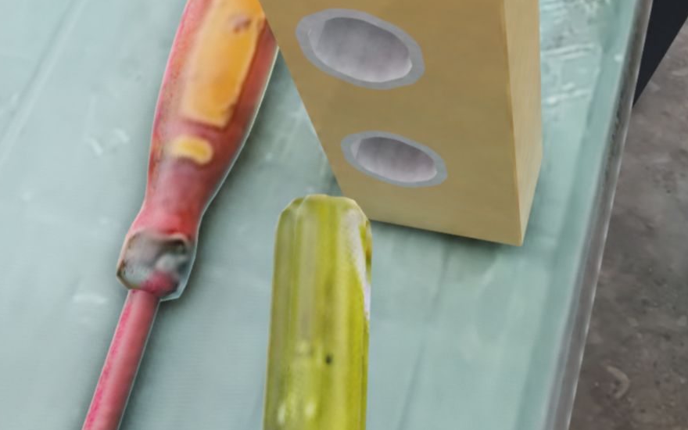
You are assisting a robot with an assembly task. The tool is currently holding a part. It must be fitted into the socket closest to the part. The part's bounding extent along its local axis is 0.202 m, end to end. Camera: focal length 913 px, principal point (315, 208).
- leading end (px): (324, 204)
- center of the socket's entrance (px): (359, 51)
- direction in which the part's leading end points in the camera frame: [0.04, -0.96, 0.28]
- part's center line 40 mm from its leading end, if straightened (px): (261, 396)
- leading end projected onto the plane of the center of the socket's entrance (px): (366, 77)

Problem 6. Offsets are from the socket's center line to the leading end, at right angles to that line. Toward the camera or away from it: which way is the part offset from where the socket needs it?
Away

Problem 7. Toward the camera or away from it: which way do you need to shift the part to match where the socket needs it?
Toward

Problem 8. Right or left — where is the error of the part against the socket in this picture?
Right

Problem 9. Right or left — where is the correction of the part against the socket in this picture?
Left

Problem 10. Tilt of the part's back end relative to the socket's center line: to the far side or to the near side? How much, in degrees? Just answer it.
far side, 5.3°
